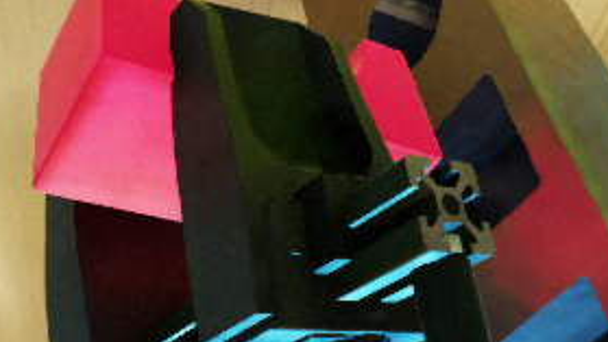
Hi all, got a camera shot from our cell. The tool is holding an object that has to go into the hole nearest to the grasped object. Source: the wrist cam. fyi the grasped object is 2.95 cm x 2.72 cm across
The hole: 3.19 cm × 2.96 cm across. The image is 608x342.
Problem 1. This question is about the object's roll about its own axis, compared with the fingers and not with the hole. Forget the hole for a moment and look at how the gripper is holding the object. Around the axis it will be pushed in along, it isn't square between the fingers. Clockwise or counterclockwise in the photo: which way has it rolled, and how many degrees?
counterclockwise, 14 degrees
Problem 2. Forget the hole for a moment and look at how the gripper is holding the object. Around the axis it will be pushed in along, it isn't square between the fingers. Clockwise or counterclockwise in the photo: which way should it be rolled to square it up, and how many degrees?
clockwise, 14 degrees
